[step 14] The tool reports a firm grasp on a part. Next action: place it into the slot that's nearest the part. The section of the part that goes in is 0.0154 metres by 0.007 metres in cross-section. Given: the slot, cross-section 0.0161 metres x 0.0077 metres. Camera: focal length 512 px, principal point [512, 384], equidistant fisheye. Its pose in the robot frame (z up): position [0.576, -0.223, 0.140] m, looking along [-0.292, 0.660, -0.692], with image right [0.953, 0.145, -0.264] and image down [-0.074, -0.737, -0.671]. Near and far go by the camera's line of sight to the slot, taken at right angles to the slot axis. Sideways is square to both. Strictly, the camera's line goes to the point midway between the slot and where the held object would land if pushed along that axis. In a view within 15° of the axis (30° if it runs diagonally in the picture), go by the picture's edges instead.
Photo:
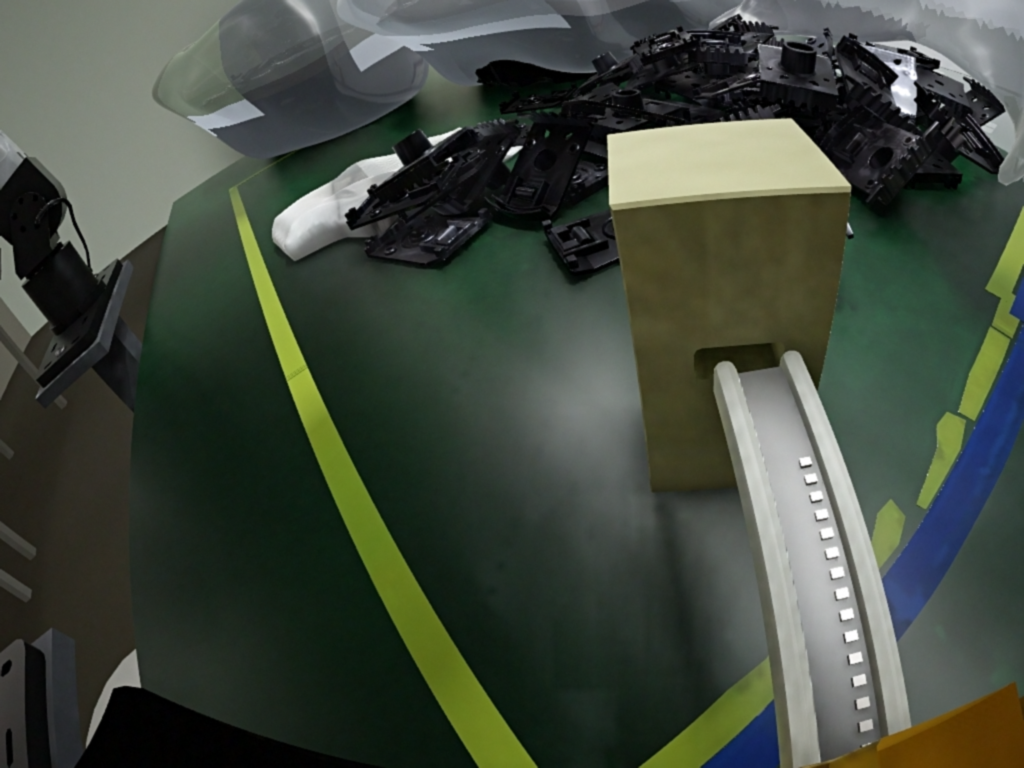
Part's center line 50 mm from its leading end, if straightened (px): [800, 682]
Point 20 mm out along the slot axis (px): [757, 458]
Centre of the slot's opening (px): [739, 361]
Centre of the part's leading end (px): [755, 367]
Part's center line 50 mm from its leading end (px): [836, 676]
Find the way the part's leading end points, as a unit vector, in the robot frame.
[-0.10, 0.99, 0.02]
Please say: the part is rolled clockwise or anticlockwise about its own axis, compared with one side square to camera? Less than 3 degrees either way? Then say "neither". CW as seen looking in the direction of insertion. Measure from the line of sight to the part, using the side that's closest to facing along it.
Clockwise
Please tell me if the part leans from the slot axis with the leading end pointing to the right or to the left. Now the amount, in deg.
Left, 5 degrees
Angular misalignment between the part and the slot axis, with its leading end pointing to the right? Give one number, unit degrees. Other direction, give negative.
-5
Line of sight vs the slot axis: 46 degrees
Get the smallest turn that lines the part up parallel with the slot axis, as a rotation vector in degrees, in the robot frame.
[-1, 0, -6]
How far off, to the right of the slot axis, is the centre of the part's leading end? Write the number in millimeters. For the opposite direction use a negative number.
2.5
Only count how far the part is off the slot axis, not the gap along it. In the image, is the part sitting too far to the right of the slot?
Yes
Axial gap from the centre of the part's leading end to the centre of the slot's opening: 3.0 mm
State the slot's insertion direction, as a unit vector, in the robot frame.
[0.00, 1.00, 0.00]
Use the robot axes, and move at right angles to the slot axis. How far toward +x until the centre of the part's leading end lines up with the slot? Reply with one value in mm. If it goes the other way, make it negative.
-2.2
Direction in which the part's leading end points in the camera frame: [0.04, -0.74, 0.67]
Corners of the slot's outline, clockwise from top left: [693, 349], [785, 341], [781, 373], [694, 380]
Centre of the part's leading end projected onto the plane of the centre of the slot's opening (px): [752, 354]
